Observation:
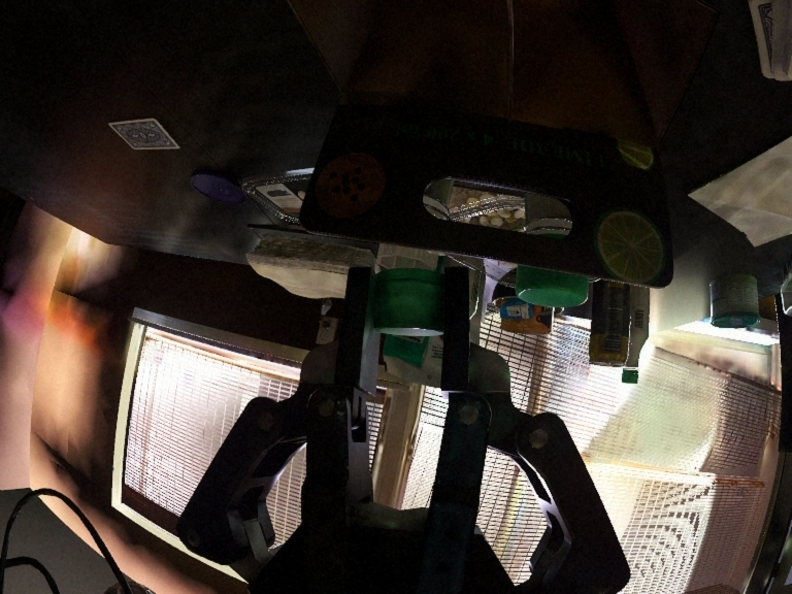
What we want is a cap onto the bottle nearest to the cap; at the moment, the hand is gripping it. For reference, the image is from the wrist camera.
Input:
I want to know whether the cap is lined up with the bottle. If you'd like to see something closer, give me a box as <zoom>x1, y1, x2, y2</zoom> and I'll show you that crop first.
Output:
<zoom>350, 220, 500, 370</zoom>
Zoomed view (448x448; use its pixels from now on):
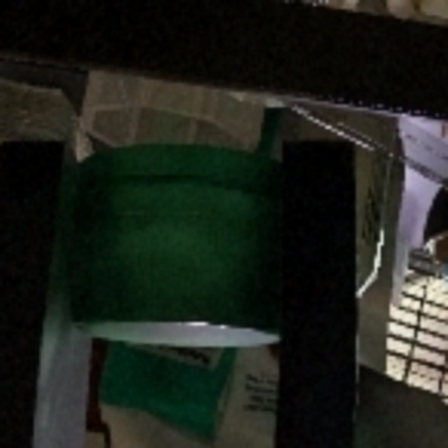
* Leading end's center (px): (186, 174)
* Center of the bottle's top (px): (166, 136)
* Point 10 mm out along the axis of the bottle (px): (150, 222)
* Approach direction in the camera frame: [0.19, -0.96, 0.21]
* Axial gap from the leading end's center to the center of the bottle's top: 0.0035 m
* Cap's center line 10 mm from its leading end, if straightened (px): (170, 260)
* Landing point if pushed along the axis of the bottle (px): (192, 145)
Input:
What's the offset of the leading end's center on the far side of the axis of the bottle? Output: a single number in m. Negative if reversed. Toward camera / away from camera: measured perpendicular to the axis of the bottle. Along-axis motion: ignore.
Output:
0.0016
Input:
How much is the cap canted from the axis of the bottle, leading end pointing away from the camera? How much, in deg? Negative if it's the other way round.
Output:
-1
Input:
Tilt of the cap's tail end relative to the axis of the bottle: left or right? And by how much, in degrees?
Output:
8° right
